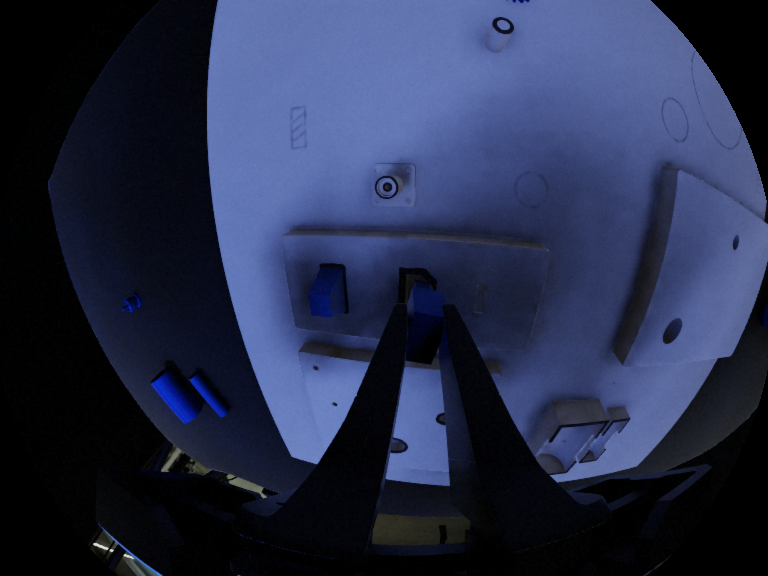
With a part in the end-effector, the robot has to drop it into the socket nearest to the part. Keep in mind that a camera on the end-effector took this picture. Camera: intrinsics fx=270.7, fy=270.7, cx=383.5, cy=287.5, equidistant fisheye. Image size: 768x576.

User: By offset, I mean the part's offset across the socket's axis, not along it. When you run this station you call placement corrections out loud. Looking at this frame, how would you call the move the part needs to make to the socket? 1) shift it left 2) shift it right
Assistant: 1
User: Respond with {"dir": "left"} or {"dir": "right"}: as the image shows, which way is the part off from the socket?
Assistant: {"dir": "right"}
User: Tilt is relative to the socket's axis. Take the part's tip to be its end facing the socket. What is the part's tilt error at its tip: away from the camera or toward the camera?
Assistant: The tip is off by 3° toward the camera.
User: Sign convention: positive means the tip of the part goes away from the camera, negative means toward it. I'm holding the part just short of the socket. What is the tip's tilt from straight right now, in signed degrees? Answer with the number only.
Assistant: -3
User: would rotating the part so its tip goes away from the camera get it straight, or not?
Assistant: yes
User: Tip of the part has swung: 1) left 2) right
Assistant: 1
